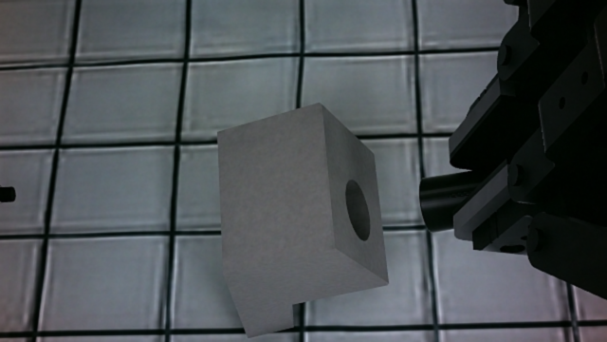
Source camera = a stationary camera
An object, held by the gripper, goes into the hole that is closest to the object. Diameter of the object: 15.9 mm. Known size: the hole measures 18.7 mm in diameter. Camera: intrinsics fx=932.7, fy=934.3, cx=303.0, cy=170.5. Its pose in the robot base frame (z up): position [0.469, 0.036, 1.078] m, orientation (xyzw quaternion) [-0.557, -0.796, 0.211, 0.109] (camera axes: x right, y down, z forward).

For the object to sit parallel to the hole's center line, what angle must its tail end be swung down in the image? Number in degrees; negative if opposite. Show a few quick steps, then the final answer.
Leading end at (427, 205)
10 mm back along its center line: (461, 199)
If it were straight, that would be at (461, 197)
The difference has a component of 2.3 px down in the image
At about 3.57 px/mm, that's 2.3 / 3.57 = 0.6 mm
Its tail end leans asin(0.6 / 10) = 3° that way, so its leading end points up in the image
=> -3
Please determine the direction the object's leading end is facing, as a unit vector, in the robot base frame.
[0.31, -0.88, -0.36]
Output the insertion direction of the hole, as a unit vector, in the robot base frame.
[0.37, -0.85, -0.38]
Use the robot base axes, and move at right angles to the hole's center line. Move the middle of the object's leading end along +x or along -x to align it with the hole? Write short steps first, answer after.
Move down in the image ≈ -3.2 mm, along [0.76, 0.51, -0.40]
Move farther from the camera ≈ 3.7 mm, along [-0.54, 0.14, -0.83]
x: -3.2 × 0.76 + 3.7 × -0.54 = -4.4 mm
=> -x
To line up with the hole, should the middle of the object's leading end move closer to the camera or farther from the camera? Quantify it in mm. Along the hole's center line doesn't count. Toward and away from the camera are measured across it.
3.7 mm farther
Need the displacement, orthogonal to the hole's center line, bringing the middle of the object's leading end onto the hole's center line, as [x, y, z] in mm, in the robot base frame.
[-4.5, -1.1, -1.8]
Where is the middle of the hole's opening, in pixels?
(358, 210)
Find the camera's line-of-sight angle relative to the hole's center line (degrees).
71
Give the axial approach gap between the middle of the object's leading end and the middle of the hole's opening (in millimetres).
21.9
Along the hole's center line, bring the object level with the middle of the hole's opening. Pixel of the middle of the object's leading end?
(356, 221)
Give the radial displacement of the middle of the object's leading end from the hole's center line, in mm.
4.9
